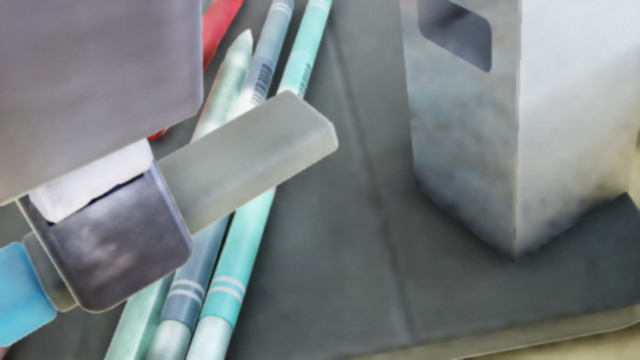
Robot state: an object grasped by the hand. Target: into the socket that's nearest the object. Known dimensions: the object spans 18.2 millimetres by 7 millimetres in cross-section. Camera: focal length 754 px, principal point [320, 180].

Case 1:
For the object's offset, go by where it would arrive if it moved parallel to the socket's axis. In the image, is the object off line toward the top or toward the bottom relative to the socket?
Toward the bottom
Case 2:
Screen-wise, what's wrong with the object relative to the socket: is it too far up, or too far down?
It's too far down on the screen.
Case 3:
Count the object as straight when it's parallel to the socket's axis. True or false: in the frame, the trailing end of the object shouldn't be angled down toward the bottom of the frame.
True
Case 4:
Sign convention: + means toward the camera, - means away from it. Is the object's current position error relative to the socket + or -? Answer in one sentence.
The error is -.
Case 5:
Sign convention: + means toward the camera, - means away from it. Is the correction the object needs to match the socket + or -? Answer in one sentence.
The correction is +.
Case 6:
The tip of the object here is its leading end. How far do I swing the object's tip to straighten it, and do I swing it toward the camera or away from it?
3°, away from the camera
